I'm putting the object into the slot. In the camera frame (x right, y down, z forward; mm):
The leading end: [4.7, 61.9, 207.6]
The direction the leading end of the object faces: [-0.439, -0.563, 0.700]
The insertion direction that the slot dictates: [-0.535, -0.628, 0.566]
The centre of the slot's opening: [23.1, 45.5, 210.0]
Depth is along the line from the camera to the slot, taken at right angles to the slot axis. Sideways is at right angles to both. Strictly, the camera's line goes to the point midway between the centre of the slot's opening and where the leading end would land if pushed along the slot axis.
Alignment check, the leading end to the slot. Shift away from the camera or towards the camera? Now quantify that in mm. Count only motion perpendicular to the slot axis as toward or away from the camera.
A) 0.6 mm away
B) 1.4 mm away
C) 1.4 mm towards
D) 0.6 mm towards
C
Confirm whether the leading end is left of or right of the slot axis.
Left
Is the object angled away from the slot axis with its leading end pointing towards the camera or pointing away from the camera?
Away
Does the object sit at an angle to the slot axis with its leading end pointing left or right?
Right
